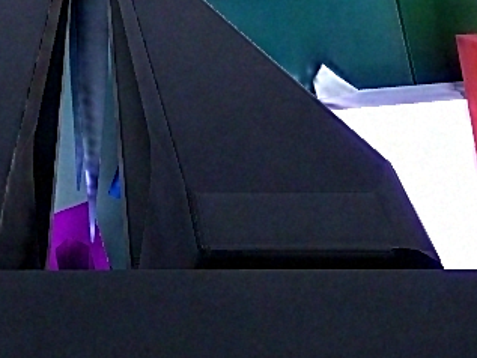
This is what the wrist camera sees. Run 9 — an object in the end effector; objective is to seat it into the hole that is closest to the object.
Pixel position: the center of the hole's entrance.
(78, 277)
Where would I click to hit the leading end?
(85, 213)
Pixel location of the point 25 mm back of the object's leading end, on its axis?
(86, 138)
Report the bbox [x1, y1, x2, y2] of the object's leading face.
[76, 188, 94, 241]
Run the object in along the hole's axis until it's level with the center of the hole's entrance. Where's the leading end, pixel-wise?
(84, 238)
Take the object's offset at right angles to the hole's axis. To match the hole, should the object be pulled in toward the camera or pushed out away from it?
Pulled in
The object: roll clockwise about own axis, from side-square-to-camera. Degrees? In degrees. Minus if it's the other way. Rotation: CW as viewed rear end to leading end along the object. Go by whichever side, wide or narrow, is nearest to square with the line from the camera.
-18.1
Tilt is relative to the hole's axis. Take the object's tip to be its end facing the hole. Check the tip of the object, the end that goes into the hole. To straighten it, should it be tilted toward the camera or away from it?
Away from it
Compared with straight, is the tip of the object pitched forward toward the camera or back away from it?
The tip is pitched forward toward the camera.
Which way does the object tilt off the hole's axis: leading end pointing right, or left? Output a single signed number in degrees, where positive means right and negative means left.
1.0
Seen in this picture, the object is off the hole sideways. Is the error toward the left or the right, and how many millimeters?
Toward the right, 1 mm
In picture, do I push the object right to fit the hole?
No
